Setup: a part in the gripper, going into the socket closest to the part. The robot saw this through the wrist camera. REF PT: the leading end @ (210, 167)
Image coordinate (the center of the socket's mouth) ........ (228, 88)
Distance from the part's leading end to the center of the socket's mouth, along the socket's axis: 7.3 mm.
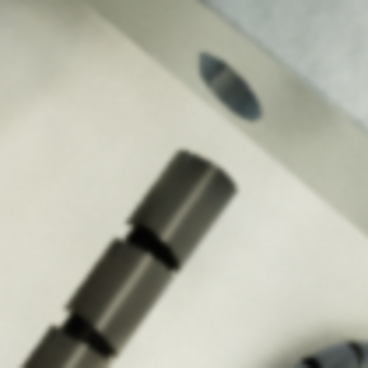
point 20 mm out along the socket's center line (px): (126, 204)
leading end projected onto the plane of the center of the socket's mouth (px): (246, 126)
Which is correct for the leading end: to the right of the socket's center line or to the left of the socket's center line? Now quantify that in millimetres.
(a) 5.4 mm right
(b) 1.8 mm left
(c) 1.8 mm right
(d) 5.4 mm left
a
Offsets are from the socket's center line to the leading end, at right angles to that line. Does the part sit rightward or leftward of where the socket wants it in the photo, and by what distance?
Rightward, 5.4 mm
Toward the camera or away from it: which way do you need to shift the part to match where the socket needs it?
Toward
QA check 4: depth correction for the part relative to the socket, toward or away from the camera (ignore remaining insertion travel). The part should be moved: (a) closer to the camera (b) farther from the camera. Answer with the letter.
a
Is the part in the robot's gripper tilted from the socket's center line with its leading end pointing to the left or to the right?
left
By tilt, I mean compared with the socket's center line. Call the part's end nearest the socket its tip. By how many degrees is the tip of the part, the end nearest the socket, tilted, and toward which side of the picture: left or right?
5.7° to the left
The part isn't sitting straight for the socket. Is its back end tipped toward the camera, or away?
Toward
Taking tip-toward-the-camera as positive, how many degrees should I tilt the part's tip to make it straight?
9.7 degrees
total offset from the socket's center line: 7.6 mm
